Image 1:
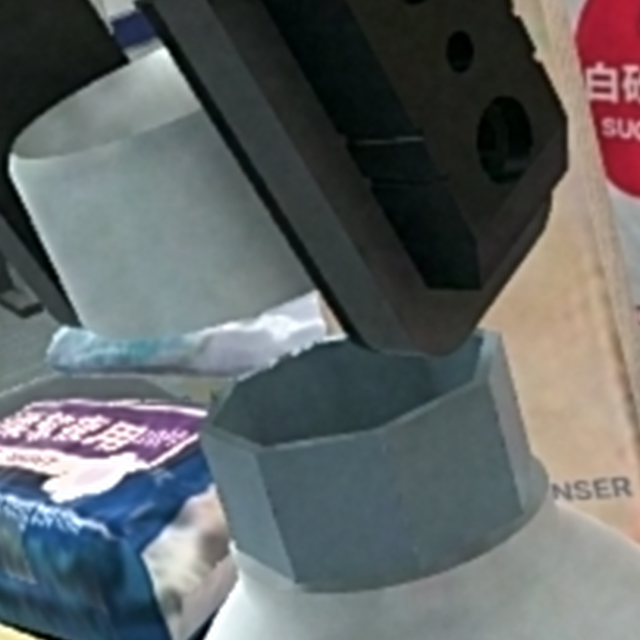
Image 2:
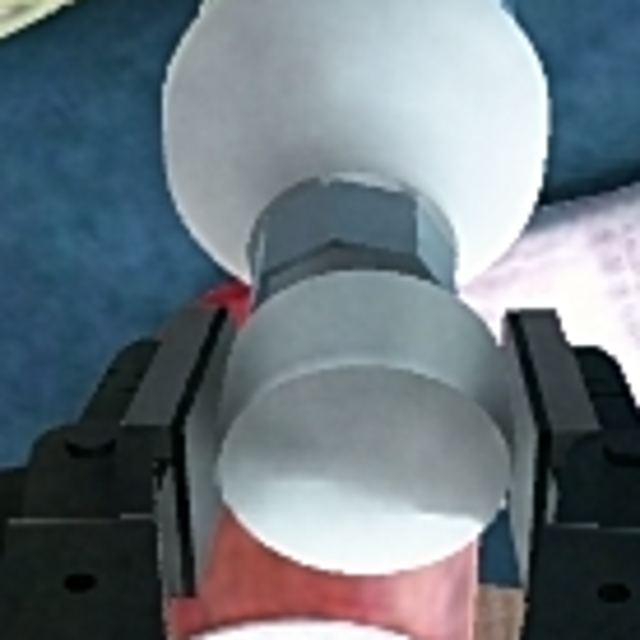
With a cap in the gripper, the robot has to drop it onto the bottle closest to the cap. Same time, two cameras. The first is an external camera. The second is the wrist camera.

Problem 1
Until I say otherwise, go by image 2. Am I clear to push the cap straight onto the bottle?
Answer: No. Swing the cap's rear end 6° away from the camera, pivoting on its leading end. Shift the cap 2.0 mm left and 4.1 mm away from the camera. Then guide it straight on.
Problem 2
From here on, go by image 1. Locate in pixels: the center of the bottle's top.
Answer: (345, 381)
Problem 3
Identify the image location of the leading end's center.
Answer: (254, 242)
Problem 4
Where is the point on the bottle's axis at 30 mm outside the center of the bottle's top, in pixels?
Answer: (258, 87)
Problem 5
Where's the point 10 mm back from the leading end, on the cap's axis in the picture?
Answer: (215, 146)
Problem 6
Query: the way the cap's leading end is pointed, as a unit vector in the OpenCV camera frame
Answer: [0.41, 0.85, 0.34]
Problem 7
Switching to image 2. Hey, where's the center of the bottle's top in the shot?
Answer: (351, 322)
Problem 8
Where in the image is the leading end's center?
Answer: (366, 385)
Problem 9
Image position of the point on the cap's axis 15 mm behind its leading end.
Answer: (365, 465)
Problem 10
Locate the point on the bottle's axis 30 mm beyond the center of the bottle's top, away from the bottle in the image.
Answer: (349, 487)
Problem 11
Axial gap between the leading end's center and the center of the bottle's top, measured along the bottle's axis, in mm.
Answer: 16.4 mm
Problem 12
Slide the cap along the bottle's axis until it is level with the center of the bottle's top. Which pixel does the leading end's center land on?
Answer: (366, 301)
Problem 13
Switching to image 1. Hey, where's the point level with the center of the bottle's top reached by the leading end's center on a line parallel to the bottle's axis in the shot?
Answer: (302, 398)
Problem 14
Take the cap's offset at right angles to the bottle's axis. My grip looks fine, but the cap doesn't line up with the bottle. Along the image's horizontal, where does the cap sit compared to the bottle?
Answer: To the left of it.
